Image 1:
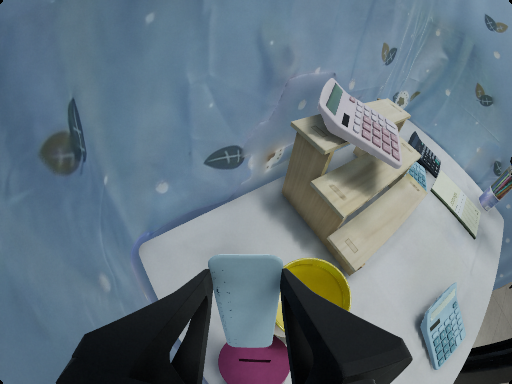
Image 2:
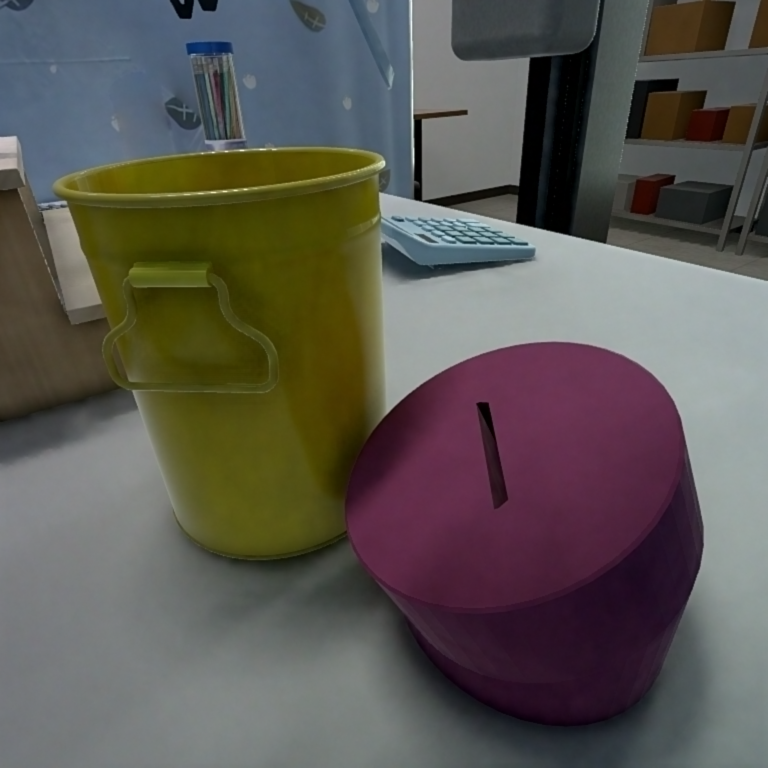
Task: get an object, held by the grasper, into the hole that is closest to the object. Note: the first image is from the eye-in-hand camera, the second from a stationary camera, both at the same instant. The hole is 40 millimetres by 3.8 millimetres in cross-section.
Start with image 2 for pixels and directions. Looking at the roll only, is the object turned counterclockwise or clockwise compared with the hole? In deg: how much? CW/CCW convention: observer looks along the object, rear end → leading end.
4° counterclockwise
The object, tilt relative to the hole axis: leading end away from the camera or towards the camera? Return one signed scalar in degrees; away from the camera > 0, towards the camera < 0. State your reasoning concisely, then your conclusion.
If it were straight, the object would be seen about 85° from end-on
It's seen about 86° from end-on
Its rear end leans 86 - 85 = 1° away from the camera, so its leading end points towards the camera
Answer: -1
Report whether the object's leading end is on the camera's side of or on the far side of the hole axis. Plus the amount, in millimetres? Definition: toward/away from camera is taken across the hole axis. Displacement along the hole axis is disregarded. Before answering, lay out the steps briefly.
Image 2: leading end at (392, 81), hole at (490, 448)
Image 1: leading end at (249, 347), hole at (254, 360)
Let g be the gap along the axis, d the offset away from image 2's camera, and s the offset to the right in image 2
s ≈ 13.5 mm
In image 2 it looks 61.3 mm out along the axis: 0.73 g + 0.68 d - 0.04 s = 61.3
In image 1 it looks -3.1 mm across the axis (right is positive): 1.0 d = -3.1
Solving: g = 87.6 mm, d = -3.1 mm
Answer: 3.1 mm to the camera's side
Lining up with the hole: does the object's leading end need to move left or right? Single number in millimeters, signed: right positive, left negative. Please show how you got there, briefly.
Leading end at (392, 81), hole at (490, 448)
Gap along the axis ≈ 87.8 mm
Pushed straight in, it lands at (542, 435)
Its miss has a component of 52.5 px right
Scale that way ≈ 3.89 px/mm
Offset = 52.5 / 3.89 = 13.5 mm
Answer: -13.5
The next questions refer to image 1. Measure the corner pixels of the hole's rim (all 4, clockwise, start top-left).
(238, 358), (270, 359), (270, 362), (238, 361)
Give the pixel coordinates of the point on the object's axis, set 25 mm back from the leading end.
(249, 336)
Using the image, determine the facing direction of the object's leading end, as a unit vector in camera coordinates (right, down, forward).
[0.00, 0.88, 0.48]
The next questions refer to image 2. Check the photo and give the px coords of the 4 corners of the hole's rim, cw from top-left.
(476, 403), (488, 399), (509, 505), (494, 509)
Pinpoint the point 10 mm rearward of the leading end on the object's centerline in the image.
(364, 16)
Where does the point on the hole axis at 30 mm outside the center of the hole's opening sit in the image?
(447, 363)
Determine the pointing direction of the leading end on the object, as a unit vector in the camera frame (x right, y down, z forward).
[0.45, 0.74, 0.50]
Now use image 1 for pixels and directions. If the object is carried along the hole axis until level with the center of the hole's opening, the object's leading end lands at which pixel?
(252, 370)
